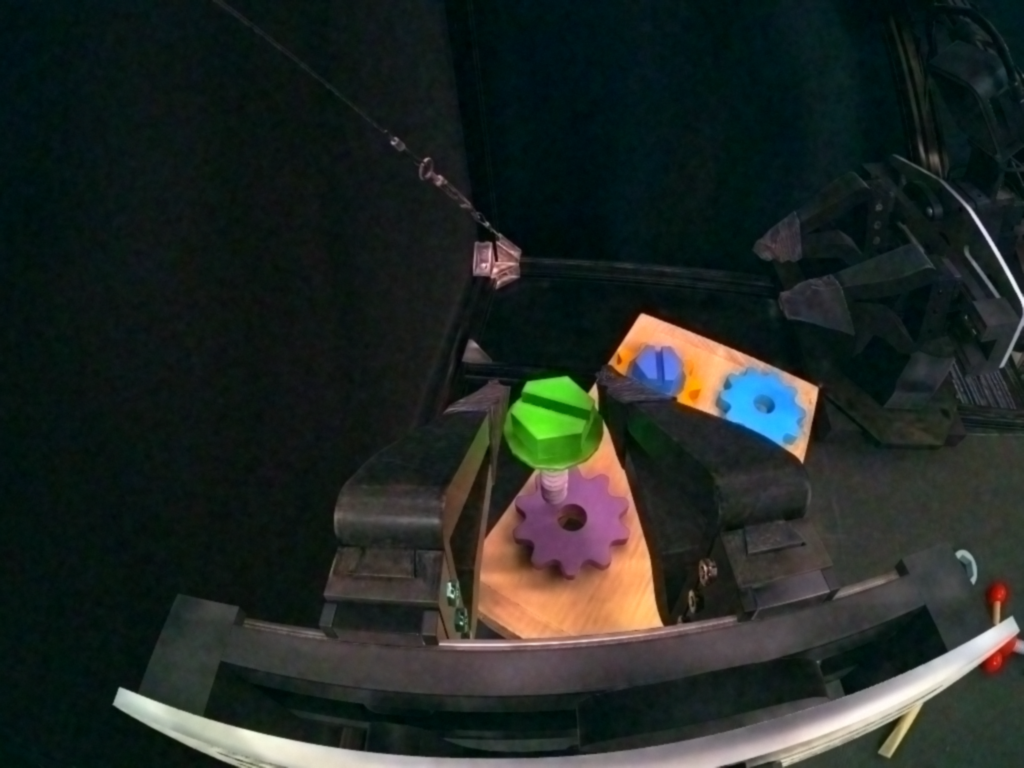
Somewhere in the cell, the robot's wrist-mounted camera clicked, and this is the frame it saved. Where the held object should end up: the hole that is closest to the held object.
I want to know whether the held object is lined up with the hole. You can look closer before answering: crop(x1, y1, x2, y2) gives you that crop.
crop(480, 440, 610, 570)
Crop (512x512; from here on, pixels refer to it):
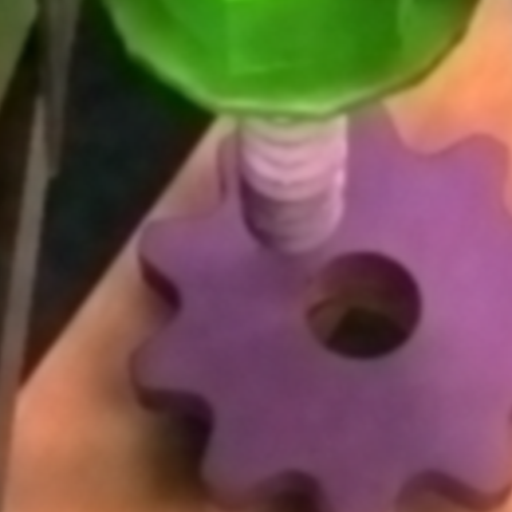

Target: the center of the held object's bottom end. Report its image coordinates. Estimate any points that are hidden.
(292, 210)

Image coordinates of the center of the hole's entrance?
(362, 304)

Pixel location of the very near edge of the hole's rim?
(360, 358)

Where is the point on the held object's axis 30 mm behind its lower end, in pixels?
(291, 64)

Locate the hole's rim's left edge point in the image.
(303, 302)

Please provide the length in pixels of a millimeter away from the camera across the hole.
8.1

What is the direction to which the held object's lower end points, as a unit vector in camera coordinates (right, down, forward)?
[0.08, 0.65, 0.75]

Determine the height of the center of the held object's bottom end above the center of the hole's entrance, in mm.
14.8 mm

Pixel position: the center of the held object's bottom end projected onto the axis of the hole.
(366, 251)

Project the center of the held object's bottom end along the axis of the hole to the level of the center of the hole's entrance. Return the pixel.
(292, 265)

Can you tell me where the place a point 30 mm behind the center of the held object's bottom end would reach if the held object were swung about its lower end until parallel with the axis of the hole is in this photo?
(290, 73)

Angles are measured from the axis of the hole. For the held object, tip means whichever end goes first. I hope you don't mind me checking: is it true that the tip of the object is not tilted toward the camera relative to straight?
No

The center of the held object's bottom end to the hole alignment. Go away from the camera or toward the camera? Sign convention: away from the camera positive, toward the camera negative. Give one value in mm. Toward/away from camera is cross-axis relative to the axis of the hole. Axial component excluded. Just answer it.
-4.6

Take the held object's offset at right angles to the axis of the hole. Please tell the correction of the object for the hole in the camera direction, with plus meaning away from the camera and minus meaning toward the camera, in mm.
-4.6 mm

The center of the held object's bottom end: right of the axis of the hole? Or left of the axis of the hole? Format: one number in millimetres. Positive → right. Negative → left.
-8.1

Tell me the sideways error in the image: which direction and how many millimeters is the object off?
Left, 8.1 mm
